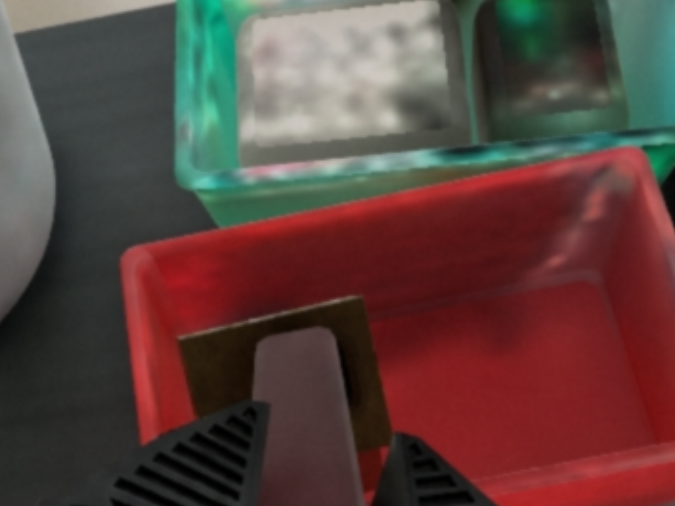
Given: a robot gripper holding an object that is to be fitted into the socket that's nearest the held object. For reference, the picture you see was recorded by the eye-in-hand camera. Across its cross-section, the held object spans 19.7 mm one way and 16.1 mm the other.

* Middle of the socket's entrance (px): [311, 384]
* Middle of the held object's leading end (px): [298, 362]
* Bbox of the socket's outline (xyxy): [262, 338, 360, 429]
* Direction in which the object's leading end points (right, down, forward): [0.03, -0.34, 0.94]
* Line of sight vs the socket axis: 9.8°
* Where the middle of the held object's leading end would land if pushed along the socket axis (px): [296, 362]

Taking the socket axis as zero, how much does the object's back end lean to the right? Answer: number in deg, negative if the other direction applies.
-7.4

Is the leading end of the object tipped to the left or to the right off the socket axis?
Right

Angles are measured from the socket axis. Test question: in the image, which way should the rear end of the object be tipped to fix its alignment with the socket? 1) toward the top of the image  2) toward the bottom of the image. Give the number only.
1

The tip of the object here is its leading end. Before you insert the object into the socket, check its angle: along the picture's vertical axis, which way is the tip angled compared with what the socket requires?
Up

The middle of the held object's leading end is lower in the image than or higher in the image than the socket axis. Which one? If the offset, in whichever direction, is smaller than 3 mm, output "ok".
Higher

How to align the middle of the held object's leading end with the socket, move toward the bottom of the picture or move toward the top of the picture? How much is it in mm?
Down, 5.4 mm

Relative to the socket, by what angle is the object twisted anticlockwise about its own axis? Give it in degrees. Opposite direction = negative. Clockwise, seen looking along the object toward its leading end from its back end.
-0.9
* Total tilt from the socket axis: 16.0°
